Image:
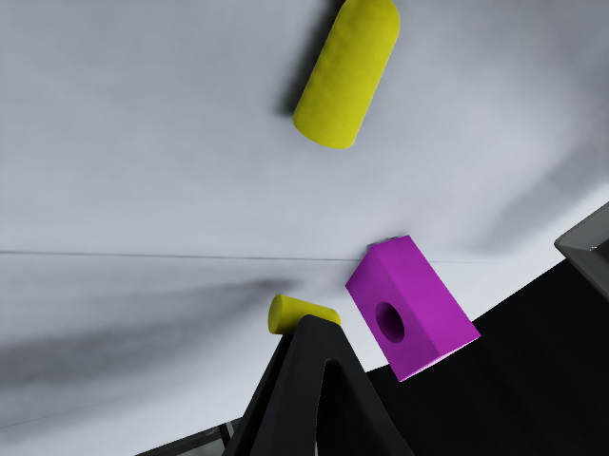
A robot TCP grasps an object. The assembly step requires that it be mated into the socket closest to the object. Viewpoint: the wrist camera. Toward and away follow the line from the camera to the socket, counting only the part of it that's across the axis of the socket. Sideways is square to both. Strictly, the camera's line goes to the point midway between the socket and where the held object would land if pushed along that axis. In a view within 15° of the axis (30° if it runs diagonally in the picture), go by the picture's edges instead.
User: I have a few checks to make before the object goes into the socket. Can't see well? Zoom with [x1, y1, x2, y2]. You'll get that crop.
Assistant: [260, 240, 470, 450]
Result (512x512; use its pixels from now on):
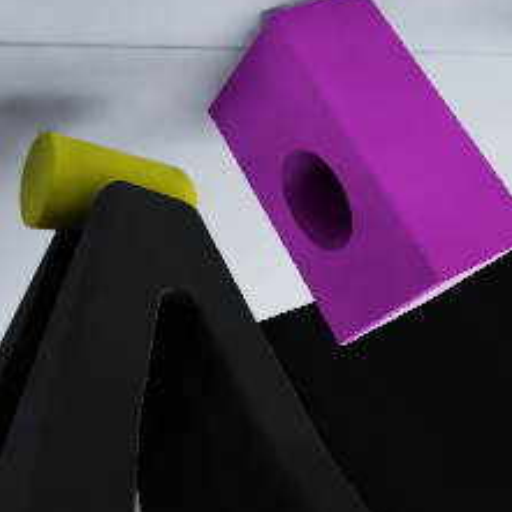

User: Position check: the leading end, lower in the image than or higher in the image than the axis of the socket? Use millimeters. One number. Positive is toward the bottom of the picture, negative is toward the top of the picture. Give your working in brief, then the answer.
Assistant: Leading end at (193, 206), socket at (315, 200)
Gap along the axis ≈ 21.2 mm
Pushed straight in, it lands at (306, 161)
Its miss has a component of 39.1 px toward the top of the picture
Scale that way ≈ 6.72 px/mm
Offset = 39.1 / 6.72 = 5.8 mm
Final answer: -5.8

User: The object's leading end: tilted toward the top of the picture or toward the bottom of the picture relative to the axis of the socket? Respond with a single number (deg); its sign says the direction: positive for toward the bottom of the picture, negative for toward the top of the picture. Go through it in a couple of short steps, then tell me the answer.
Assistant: Leading end at (193, 206)
20 mm back along its center line: (66, 184)
If it were straight, that would be at (70, 255)
The difference has a component of 67.1 px toward the top of the picture
At about 7.55 px/mm, that's 67.1 / 7.55 = 8.9 mm
Its back end leans asin(8.9 / 20) = 26° that way, so its leading end points toward the bottom of the picture
Final answer: 26
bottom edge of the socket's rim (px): (338, 251)
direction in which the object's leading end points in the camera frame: [0.90, 0.25, 0.36]
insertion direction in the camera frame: [0.87, -0.21, 0.44]
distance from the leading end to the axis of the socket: 6.2 mm
